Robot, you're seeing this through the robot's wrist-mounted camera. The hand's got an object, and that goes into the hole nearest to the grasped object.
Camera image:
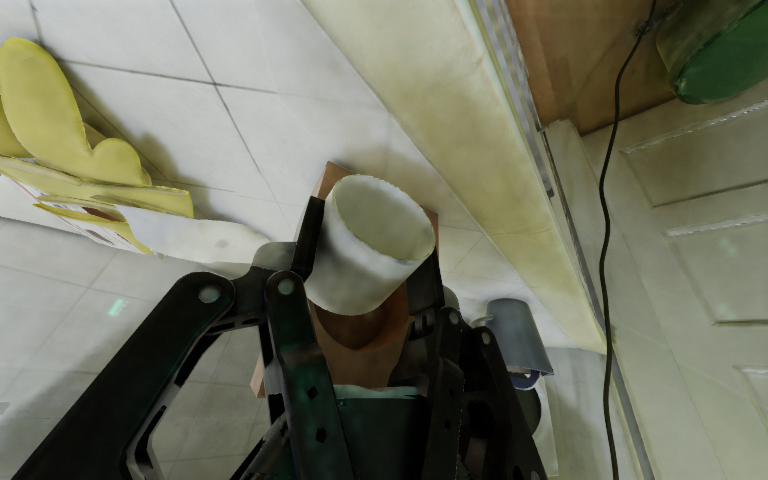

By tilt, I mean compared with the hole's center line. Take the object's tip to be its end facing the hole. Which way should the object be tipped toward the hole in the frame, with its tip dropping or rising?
rising
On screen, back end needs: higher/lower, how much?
Lower, 10°
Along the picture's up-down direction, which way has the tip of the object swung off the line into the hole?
Downward
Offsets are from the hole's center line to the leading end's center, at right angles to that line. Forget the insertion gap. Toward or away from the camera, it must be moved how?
Away from the camera
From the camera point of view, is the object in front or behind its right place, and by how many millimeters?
In front, 9.0 mm
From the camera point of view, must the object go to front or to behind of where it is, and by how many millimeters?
To behind, 9.0 mm
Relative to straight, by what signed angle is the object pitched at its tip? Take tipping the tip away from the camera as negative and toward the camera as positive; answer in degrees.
+7°
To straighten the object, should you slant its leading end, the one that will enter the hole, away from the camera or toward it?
away
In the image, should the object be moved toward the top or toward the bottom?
Bottom
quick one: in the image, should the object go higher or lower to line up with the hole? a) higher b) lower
b
